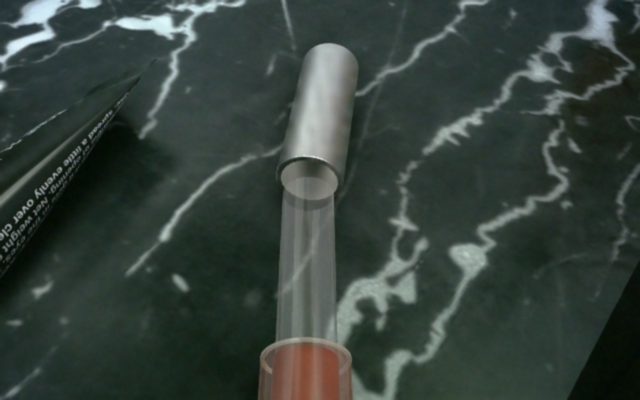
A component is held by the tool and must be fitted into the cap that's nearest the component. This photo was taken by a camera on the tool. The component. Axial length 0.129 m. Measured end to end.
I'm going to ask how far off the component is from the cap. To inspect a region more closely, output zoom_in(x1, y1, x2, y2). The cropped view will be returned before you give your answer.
zoom_in(170, 120, 400, 350)
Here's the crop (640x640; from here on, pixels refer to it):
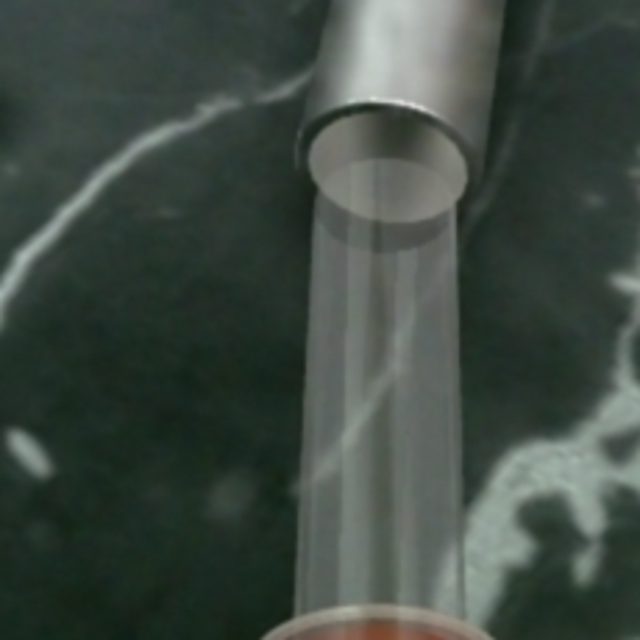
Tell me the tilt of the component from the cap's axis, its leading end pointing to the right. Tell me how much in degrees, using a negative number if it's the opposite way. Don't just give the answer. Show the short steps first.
Leading end at [385, 206]
30 mm back along its center line: [379, 564]
If it were straight, that would be at [318, 561]
The difference has a component of 59.9 px to the right
At about 16.01 px/mm, that's 59.9 / 16.01 = 3.7 mm
Its rear end leans asin(3.7 / 30) = 7° that way, so its leading end points to the left
Answer: -7
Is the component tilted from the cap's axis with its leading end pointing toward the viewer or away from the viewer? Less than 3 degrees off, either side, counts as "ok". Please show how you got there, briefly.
If it were straight, the component would be seen about 49° from end-on
It's seen about 48° from end-on
Its rear end leans 49 - 48 = 1° toward the viewer, so its leading end points away from the viewer
Answer: ok
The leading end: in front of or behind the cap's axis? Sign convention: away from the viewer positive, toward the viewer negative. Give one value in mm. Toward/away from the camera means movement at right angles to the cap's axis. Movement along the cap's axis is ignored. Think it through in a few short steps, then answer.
Leading end at [385, 206], cap at [387, 169]
Gap along the axis ≈ 1.8 mm
Pushed straight in, it lands at [388, 188]
Its miss has a component of 18.5 px away from the viewer
Scale that way ≈ 9.0 px/mm
Offset = 18.5 / 9.0 = 2.1 mm
Answer: 2.1
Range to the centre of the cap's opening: 12.3 cm
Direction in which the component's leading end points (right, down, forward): [0.00, -0.75, 0.66]
